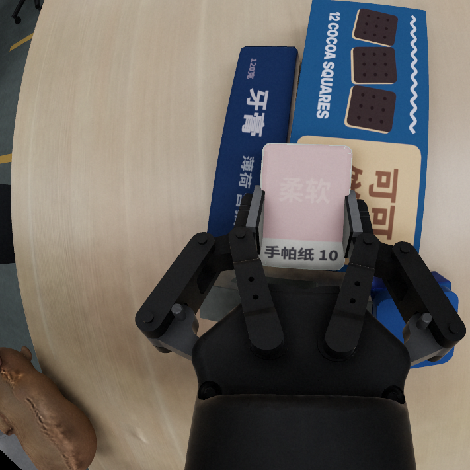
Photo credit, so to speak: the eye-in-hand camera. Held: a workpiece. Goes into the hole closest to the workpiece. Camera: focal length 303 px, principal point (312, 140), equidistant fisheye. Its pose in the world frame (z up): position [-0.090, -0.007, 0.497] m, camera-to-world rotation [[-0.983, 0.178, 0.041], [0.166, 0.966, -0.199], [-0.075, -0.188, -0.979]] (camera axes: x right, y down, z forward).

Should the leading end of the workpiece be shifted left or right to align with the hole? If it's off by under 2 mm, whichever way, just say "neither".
left
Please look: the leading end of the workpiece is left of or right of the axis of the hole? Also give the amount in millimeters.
right, 15.1 mm
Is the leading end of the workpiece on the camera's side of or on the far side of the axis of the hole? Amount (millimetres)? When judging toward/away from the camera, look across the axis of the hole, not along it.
Unclear from this view: somewhere between 9.0 mm to the camera's side and 1.0 mm to the far side. A closer look or another angle would help.
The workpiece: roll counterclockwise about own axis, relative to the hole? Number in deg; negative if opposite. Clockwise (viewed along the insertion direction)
7
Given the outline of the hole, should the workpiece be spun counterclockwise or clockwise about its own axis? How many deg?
clockwise, 7 degrees
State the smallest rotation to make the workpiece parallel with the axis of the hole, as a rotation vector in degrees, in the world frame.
[-1, 0, 0]
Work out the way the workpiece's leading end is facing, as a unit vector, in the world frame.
[0.23, 0.97, 0.02]
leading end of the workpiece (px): (300, 266)
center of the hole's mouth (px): (275, 282)
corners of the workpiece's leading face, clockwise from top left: (262, 260), (337, 264), (341, 271), (258, 266)
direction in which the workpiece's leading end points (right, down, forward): [-0.07, 0.98, -0.20]
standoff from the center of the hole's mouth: 13.2 mm
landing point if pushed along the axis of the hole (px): (298, 286)
